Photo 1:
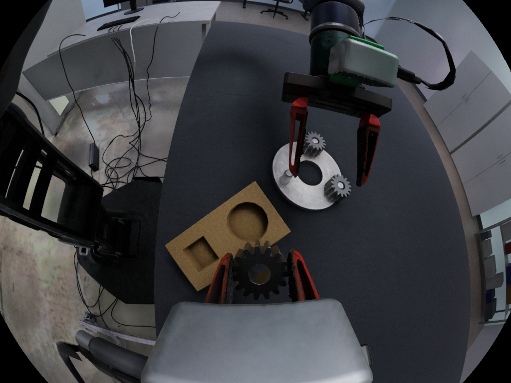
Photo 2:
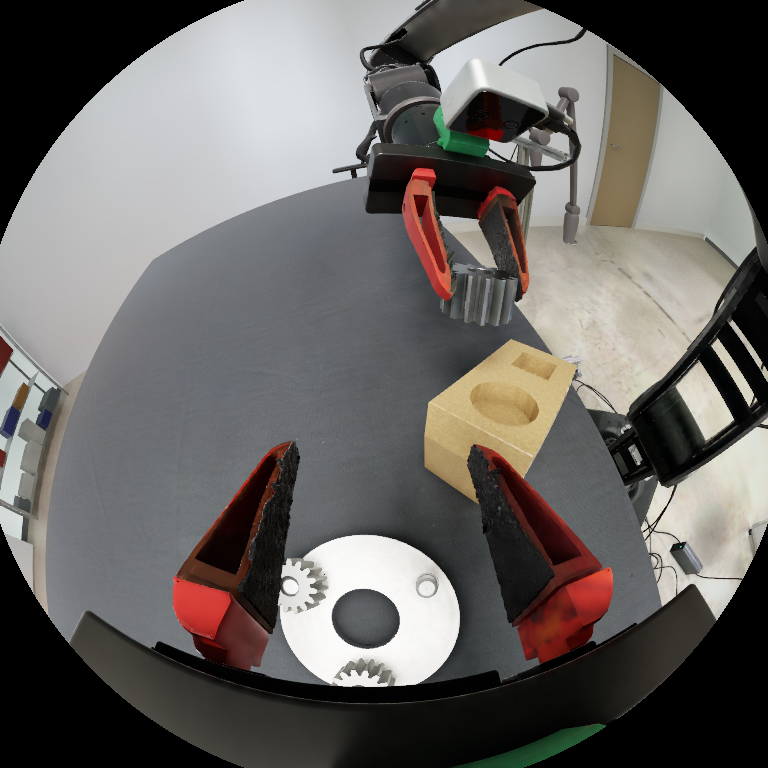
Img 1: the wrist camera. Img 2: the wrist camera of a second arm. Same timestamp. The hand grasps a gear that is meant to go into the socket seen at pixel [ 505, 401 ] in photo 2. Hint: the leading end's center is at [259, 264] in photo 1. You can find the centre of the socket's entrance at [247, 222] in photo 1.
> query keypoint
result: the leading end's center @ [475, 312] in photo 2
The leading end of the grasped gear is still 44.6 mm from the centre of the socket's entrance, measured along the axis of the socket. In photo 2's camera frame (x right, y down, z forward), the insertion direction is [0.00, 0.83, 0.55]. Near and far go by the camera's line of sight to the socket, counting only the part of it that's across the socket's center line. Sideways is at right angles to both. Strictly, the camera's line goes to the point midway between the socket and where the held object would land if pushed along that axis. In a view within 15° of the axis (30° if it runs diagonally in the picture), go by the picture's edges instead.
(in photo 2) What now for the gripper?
Shift the gear 28.0 mm to the right and 17.0 mm nearer to the camera. Then slide it straight in.
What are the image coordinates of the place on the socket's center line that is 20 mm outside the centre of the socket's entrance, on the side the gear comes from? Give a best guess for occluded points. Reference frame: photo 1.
[245, 225]
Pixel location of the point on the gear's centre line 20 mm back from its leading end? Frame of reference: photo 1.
[259, 272]
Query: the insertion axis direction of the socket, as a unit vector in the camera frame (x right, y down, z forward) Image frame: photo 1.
[0.03, 0.06, 1.00]
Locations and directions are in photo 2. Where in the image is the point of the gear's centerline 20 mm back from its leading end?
[479, 279]
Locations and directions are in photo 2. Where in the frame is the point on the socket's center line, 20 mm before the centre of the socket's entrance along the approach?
[513, 372]
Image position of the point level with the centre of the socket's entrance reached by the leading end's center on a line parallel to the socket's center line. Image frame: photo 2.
[465, 377]
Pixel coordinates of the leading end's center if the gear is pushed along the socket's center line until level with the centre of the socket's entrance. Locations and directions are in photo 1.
[259, 251]
